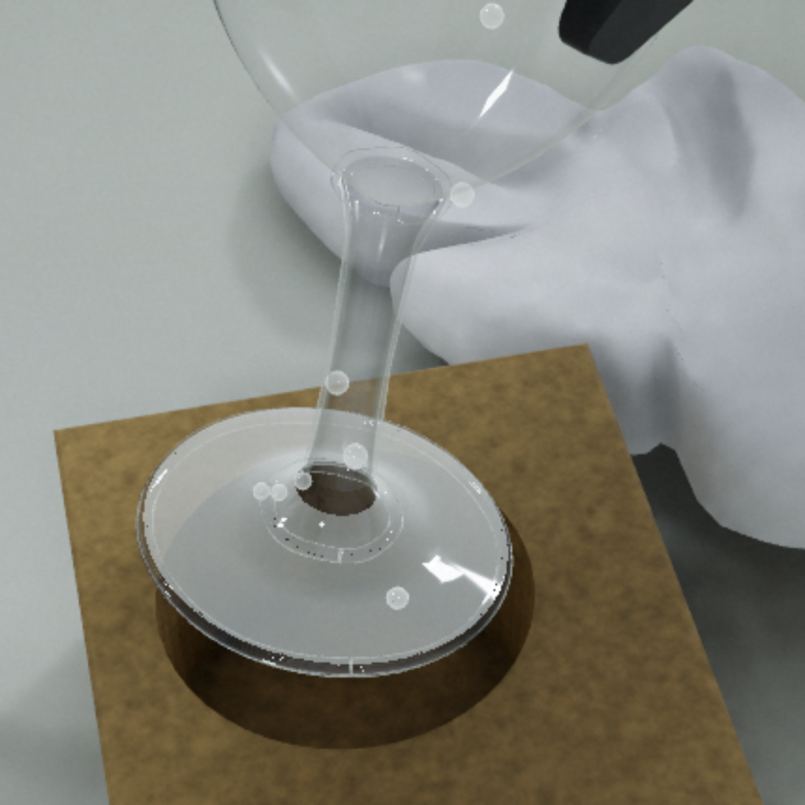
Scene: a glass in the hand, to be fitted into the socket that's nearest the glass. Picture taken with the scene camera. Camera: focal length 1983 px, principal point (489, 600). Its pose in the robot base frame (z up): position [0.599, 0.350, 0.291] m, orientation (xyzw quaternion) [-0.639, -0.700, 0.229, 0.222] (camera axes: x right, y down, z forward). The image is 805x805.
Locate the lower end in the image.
(326, 541)

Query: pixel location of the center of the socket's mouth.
(345, 590)

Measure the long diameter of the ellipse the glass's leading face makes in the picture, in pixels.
378

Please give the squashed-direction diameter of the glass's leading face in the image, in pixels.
259

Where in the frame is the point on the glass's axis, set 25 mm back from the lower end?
(351, 414)

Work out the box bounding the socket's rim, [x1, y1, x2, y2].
[155, 449, 534, 748]

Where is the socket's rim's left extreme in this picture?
(155, 603)

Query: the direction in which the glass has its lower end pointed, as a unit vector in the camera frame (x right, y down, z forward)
[-0.20, 0.69, 0.69]

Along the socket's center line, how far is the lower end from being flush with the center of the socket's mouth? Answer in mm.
9.0 mm

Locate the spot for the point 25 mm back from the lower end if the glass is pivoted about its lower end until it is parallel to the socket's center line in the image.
(317, 428)

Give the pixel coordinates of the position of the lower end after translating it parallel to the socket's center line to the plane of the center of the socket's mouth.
(328, 579)

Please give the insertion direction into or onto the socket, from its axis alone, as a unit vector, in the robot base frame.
[0.00, 0.00, -1.00]

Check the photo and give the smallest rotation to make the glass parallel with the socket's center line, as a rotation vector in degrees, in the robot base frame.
[10, 9, 0]

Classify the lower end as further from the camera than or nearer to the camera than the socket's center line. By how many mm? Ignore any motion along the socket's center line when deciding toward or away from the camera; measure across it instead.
2.4 mm further

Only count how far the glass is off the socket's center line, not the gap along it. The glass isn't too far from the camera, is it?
Yes, it is.

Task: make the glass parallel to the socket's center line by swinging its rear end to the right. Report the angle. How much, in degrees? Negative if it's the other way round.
-11

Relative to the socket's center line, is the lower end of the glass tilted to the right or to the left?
left

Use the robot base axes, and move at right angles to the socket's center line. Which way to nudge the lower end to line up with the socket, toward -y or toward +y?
+y

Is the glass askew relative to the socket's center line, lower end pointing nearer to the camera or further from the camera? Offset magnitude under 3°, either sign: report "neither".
nearer
